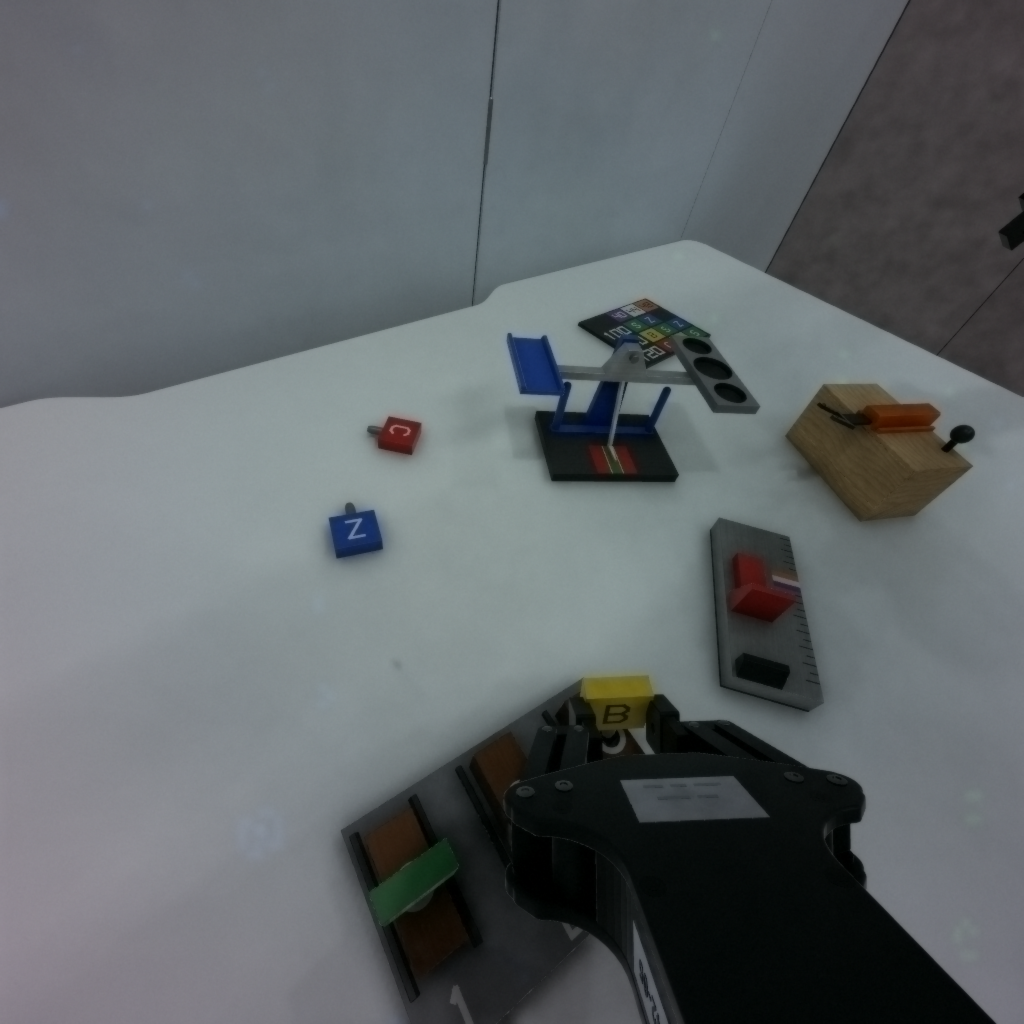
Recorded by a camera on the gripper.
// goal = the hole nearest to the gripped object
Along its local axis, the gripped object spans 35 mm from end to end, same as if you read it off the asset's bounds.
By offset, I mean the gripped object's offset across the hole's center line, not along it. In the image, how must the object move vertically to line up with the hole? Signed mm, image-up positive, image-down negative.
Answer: -0.8 mm

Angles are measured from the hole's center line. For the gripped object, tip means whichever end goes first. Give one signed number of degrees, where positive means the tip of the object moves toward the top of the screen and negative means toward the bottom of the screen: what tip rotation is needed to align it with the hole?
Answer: 11

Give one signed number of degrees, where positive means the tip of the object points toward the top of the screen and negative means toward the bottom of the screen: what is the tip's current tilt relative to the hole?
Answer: -11

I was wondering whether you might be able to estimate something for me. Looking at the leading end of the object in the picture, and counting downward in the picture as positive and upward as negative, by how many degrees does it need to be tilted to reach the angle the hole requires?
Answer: -11°

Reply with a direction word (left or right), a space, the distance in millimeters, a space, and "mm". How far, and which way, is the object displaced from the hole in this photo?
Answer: left 1.7 mm

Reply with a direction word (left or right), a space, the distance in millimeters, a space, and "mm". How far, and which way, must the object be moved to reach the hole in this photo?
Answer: right 1.7 mm

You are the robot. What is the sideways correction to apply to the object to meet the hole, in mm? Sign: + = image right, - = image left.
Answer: +1.7 mm

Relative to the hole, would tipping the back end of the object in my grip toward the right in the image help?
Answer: Yes
